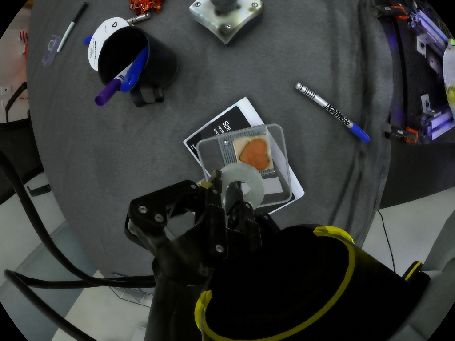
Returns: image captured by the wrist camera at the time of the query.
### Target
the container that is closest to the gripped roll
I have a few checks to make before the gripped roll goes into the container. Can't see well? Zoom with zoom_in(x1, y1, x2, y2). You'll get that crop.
zoom_in(140, 60, 340, 260)
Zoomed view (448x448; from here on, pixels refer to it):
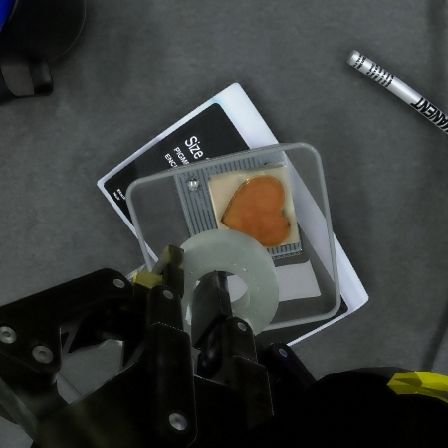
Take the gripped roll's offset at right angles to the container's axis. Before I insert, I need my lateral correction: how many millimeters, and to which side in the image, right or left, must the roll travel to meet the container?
8 mm, right
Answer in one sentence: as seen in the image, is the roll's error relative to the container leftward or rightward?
Its error is leftward.
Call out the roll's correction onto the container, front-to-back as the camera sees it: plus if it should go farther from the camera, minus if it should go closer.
-10 mm
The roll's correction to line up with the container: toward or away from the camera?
Toward
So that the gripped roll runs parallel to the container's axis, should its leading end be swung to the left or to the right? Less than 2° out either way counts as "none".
none
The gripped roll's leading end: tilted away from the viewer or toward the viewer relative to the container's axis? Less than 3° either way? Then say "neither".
neither
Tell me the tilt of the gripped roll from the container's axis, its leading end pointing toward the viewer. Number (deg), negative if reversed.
-1
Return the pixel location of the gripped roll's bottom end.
(222, 279)
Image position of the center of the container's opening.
(238, 253)
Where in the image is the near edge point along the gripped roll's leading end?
(225, 228)
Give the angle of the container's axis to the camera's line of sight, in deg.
23°
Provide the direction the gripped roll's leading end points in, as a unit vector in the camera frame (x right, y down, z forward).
[0.10, -0.37, 0.92]
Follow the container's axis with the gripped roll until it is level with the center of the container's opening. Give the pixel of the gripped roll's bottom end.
(223, 269)
